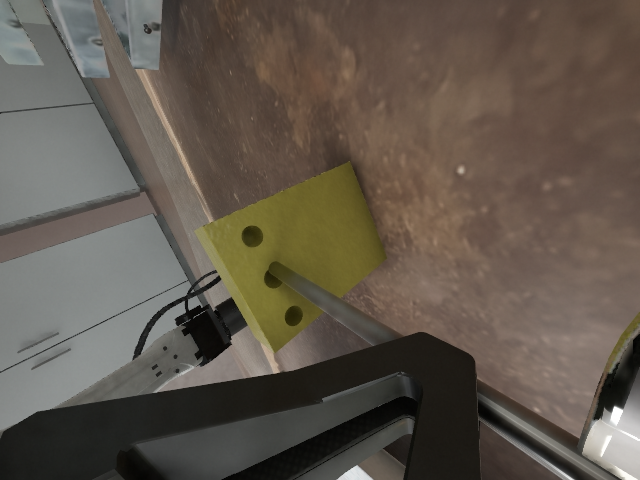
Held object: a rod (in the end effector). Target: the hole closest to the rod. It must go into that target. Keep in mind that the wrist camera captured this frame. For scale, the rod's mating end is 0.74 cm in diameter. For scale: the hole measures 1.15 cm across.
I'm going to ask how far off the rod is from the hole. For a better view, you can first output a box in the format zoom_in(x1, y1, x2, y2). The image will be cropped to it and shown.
zoom_in(220, 210, 320, 310)
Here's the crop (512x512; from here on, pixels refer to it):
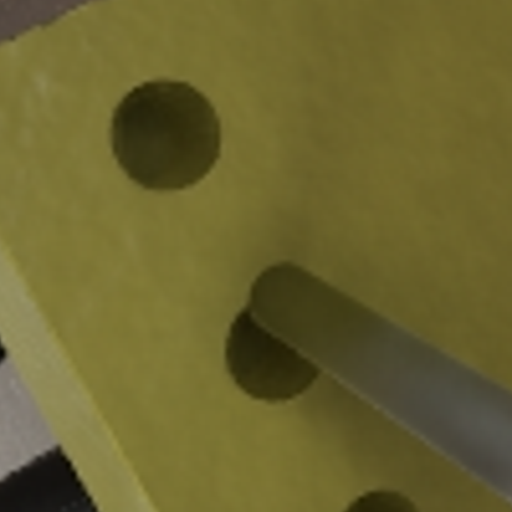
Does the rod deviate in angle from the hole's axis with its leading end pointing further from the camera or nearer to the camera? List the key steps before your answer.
Leading end at (276, 293)
30 mm back along its center line: (429, 392)
If it were straight, that would be at (417, 309)
The difference has a component of 31.8 px further from the camera
At about 10.03 px/mm, that's 31.8 / 10.03 = 3.2 mm
Its tail end leans asin(3.2 / 30) = 6° that way, so its leading end points nearer to the camera
So: nearer
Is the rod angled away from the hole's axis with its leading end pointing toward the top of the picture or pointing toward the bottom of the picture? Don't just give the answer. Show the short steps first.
Leading end at (276, 293)
30 mm back along its center line: (429, 392)
If it were straight, that would be at (417, 309)
The difference has a component of 79.1 px toward the bottom of the picture
At about 11.78 px/mm, that's 79.1 / 11.78 = 6.7 mm
Its tail end leans asin(6.7 / 30) = 13° that way, so its leading end points toward the top of the picture
So: up
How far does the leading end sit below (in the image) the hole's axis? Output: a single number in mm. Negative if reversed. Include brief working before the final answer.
Leading end at (276, 293), hole at (277, 347)
Gap along the axis ≈ 1.5 mm
Pushed straight in, it lands at (270, 292)
Its miss has a component of 53.0 px toward the top of the picture
Scale that way ≈ 9.53 px/mm
Offset = 53.0 / 9.53 = 5.6 mm
So: -5.6
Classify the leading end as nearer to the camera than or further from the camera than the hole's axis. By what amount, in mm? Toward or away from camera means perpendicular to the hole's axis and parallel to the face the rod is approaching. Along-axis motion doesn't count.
1.9 mm nearer
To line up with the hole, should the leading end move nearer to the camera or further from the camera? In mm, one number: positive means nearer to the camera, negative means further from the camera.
-1.9
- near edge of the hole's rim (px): (226, 339)
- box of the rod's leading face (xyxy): [243, 259, 307, 326]
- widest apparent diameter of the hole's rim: 111 px
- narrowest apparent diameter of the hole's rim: 100 px
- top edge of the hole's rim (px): (287, 293)
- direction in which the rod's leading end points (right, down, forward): [-0.59, -0.20, 0.78]
